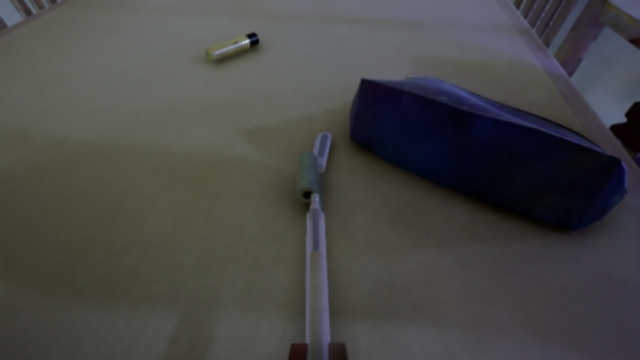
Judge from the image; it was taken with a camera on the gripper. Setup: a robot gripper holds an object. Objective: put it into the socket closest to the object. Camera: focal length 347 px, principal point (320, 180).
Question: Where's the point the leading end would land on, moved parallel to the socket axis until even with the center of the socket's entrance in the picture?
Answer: (314, 183)
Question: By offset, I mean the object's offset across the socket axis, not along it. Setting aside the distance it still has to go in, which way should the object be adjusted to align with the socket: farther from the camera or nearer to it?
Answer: Farther
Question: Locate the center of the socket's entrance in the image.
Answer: (307, 195)
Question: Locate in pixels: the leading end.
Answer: (314, 196)
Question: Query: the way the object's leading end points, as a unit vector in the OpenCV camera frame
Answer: [-0.03, -0.66, 0.75]
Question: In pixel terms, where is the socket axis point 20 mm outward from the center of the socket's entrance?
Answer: (307, 218)
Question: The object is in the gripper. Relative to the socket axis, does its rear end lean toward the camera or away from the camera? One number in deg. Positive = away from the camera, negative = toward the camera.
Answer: -3
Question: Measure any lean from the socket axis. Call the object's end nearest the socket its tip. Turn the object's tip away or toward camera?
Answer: toward
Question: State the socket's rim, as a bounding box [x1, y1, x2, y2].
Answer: [302, 191, 313, 198]
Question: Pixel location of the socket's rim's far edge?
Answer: (307, 198)
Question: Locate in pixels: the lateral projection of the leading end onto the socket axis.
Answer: (307, 207)
